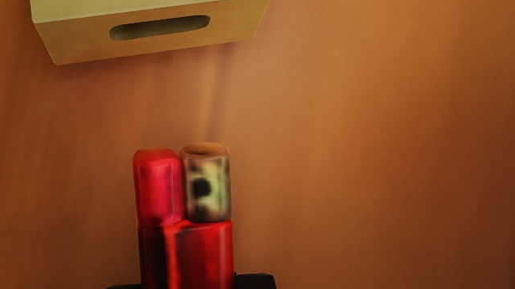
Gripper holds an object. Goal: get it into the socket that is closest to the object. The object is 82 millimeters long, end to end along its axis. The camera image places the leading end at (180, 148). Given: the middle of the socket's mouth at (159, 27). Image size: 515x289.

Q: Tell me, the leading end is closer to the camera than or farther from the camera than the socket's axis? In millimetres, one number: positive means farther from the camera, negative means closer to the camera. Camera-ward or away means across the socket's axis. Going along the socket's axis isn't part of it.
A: -0.1

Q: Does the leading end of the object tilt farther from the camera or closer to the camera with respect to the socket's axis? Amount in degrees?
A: 26° closer

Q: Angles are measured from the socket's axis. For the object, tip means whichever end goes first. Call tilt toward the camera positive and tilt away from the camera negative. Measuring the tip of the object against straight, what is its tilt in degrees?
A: +26°

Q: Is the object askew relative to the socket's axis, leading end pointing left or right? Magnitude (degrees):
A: 6° right
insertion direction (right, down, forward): [-0.17, -0.96, 0.24]
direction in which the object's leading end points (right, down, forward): [-0.03, -0.98, -0.19]
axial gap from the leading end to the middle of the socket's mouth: 27.9 mm
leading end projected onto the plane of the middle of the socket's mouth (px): (162, 27)
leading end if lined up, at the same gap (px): (178, 149)
